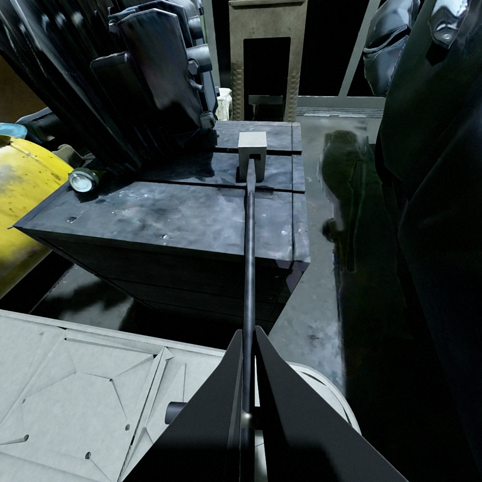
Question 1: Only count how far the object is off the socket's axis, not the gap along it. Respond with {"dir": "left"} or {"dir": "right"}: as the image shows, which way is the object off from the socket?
{"dir": "left"}
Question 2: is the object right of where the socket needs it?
no
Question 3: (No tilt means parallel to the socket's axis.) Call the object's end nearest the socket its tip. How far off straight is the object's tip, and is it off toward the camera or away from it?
8°, toward the camera
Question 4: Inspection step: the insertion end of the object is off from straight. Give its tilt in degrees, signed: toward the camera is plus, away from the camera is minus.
8°
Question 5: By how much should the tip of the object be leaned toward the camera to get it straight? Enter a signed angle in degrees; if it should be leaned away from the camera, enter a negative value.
-8°
